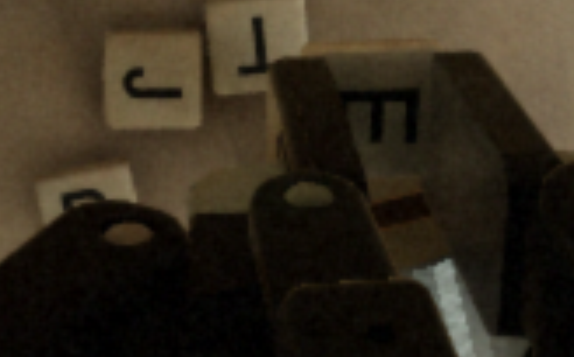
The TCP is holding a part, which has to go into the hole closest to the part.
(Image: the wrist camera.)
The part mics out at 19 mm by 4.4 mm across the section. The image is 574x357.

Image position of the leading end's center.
(368, 173)
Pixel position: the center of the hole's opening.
(377, 215)
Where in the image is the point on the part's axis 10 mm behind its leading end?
(371, 107)
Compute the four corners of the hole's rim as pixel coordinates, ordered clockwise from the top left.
(294, 225), (451, 183), (466, 206), (300, 249)
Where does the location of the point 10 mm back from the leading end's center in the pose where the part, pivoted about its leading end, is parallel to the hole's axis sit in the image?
(351, 106)
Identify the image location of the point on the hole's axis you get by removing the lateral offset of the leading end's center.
(360, 150)
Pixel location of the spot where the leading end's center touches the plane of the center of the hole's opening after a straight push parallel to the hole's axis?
(386, 242)
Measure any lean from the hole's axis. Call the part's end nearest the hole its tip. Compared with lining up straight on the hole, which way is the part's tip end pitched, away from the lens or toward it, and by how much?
Away from the lens, 7°
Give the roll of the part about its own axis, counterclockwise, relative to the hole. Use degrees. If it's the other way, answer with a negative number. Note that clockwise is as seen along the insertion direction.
0
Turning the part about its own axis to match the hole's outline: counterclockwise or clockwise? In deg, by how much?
0 deg
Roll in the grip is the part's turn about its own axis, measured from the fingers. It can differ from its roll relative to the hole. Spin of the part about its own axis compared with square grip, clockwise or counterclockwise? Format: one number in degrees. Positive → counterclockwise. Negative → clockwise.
-2
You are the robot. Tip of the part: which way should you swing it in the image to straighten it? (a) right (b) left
a
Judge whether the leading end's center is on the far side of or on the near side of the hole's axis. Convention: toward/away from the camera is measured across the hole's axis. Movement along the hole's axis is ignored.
near side
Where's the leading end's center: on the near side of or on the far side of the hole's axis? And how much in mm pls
10.5 mm to the near side
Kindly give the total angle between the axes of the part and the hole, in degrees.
16
